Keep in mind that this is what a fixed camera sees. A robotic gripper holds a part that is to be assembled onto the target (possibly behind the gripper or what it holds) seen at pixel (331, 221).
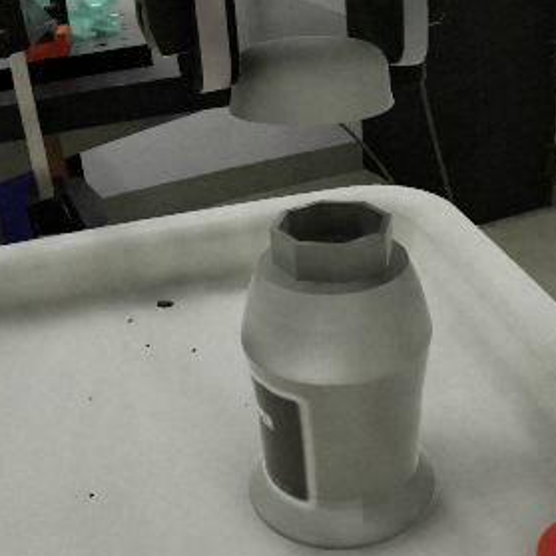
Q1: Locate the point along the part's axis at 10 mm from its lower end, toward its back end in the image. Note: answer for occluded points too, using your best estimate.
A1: [308, 49]
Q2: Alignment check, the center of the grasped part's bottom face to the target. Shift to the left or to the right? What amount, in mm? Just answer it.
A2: right, 2.4 mm
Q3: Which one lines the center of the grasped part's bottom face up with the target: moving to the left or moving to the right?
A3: right
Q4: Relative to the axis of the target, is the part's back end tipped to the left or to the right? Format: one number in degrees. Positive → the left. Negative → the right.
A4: -1
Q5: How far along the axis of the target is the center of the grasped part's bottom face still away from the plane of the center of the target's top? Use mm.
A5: 23.5 mm
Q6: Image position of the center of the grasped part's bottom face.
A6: [311, 103]
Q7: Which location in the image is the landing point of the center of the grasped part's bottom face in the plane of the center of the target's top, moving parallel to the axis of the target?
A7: [318, 222]
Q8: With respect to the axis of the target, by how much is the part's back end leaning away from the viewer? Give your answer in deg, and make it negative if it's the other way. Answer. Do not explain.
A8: 0
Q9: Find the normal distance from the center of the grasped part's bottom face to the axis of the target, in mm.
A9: 2.4 mm
